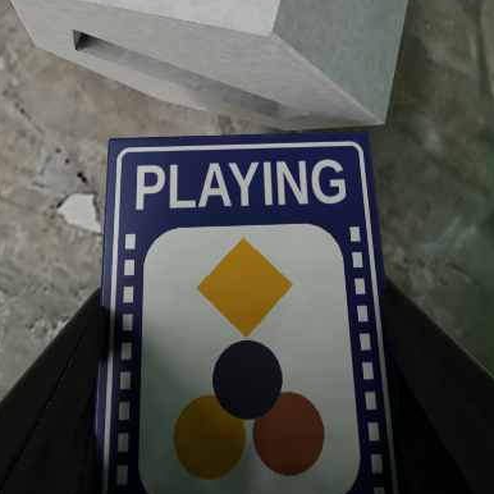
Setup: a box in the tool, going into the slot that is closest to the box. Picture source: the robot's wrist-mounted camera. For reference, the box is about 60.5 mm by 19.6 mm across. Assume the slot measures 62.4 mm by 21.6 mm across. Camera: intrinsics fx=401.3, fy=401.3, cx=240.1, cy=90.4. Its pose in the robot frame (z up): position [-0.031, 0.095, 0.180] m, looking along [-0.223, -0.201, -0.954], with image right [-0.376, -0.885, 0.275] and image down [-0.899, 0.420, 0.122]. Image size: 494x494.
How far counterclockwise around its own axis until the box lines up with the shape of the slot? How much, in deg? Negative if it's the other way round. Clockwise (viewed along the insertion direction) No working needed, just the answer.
-21

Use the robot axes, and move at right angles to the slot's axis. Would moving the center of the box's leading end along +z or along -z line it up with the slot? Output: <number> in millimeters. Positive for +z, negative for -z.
-8.5

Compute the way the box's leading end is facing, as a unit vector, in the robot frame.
[0.83, -0.43, -0.36]

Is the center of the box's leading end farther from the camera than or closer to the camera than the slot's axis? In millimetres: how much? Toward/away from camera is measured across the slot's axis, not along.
4.8 mm closer

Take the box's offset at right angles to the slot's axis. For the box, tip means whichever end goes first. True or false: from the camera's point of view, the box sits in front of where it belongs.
True

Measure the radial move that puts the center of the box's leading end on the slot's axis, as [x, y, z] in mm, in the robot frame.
[8.2, 11.8, -8.5]

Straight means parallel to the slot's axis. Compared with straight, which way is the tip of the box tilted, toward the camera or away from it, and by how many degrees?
Away from the camera, 3°

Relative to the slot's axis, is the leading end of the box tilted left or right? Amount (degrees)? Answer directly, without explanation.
17 degrees left
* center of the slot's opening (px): x=192, y=81
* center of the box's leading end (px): x=239, y=139
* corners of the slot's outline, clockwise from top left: x=71, y=28, x=310, y=114, x=275, y=118, x=75, y=49
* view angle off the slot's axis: 78 degrees
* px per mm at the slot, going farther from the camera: 0.8
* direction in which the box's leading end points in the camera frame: [-0.03, -0.97, 0.25]
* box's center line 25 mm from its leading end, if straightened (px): x=211, y=240
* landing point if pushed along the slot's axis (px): x=251, y=95
